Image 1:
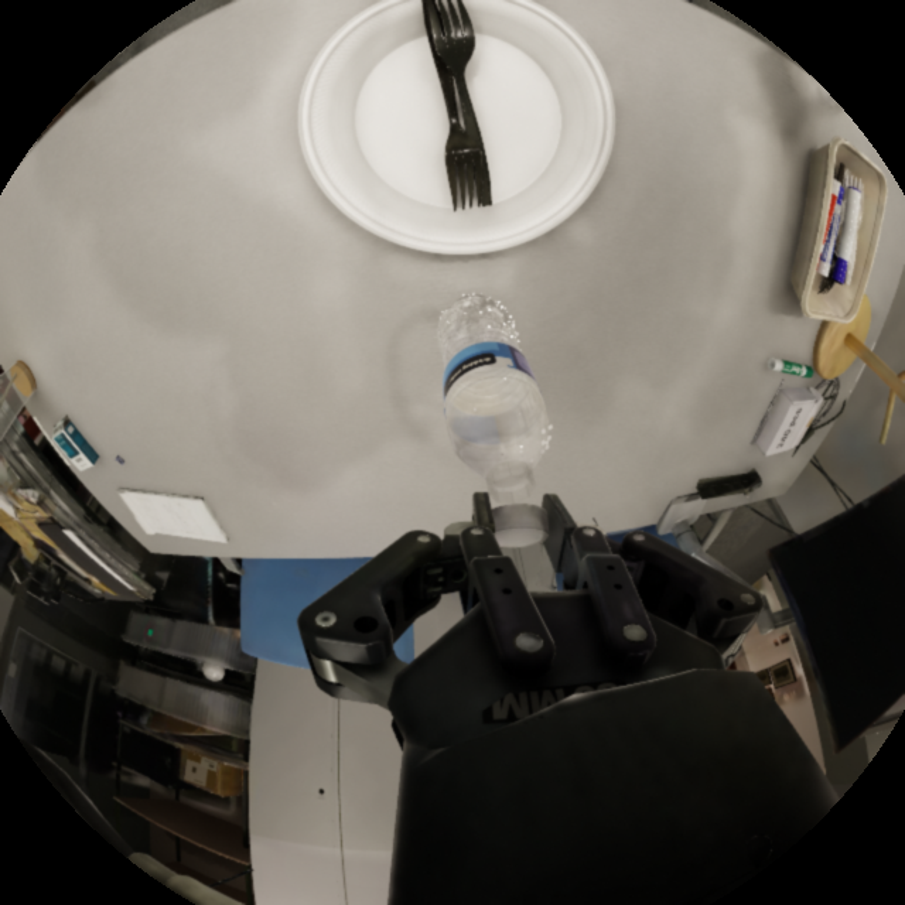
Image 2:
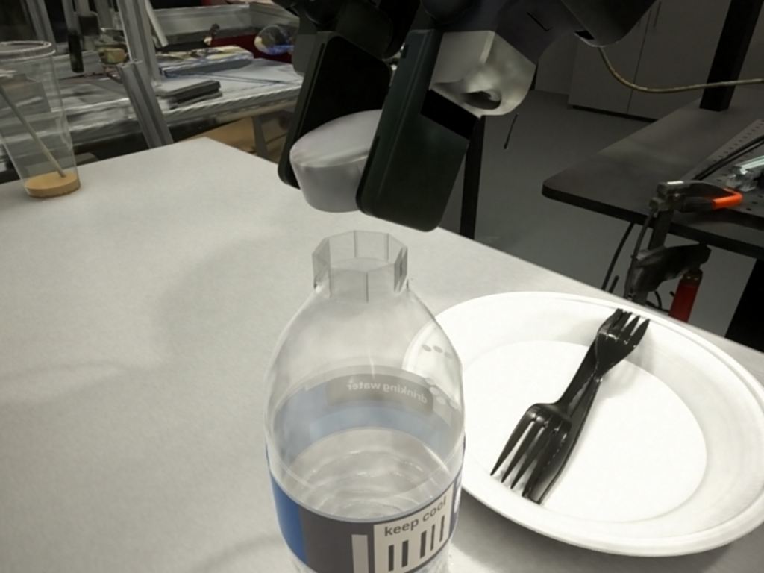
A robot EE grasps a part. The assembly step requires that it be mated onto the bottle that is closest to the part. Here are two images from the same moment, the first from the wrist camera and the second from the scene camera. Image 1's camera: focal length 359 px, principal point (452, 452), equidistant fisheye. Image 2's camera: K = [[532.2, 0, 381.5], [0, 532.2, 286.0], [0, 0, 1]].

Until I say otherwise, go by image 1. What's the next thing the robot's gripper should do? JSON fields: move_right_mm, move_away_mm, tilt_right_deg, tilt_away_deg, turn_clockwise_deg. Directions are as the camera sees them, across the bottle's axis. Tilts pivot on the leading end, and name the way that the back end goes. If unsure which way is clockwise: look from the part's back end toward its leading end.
{"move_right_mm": 0.8, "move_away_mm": 3.4, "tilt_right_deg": 8, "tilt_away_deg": -12, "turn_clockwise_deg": 0}
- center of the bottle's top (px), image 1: (512, 490)
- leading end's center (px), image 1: (515, 514)
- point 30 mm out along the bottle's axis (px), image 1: (523, 541)
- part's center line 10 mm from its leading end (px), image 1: (516, 535)
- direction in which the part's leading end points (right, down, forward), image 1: [0.03, -0.86, 0.51]
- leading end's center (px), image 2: (363, 181)
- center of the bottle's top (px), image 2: (360, 250)
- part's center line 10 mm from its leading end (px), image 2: (352, 143)
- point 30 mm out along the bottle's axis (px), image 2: (356, 131)
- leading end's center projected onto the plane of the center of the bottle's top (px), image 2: (365, 244)
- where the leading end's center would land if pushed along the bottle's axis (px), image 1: (510, 486)

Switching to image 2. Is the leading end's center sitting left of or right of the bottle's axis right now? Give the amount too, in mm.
right, 1 mm
